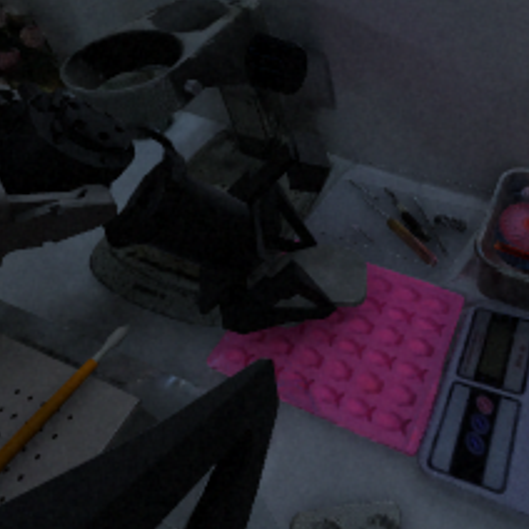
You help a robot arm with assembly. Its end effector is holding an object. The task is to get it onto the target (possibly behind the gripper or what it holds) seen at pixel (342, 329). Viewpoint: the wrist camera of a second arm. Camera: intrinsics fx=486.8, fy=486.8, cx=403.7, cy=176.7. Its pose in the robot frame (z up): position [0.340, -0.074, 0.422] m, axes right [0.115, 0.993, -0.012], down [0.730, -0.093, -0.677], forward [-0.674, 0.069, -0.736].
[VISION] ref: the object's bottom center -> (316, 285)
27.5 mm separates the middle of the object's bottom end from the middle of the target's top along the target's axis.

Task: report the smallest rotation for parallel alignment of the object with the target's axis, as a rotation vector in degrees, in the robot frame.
[-3, 8, 0]
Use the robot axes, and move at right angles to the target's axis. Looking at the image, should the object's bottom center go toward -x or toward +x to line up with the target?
+x
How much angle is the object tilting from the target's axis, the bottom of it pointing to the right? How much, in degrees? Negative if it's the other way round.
0.8
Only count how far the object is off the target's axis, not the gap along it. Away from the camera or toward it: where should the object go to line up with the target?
Toward it
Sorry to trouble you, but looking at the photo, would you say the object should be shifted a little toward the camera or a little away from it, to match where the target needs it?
toward
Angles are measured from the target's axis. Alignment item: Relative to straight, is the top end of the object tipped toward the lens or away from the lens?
The top end is tipped 8.6° away from the lens.
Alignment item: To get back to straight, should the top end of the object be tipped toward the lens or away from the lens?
The top end should be tipped 8.6° toward the lens.
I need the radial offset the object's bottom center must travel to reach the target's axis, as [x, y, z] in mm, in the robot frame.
[31.0, 19.7, 0.0]
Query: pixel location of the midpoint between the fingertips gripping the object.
(321, 279)
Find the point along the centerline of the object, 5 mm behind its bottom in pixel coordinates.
(315, 282)
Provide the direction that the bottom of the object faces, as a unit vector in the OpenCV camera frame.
[0.07, 0.77, 0.63]
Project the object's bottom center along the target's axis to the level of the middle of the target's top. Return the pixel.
(320, 300)
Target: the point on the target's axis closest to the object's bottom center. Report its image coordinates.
(339, 314)
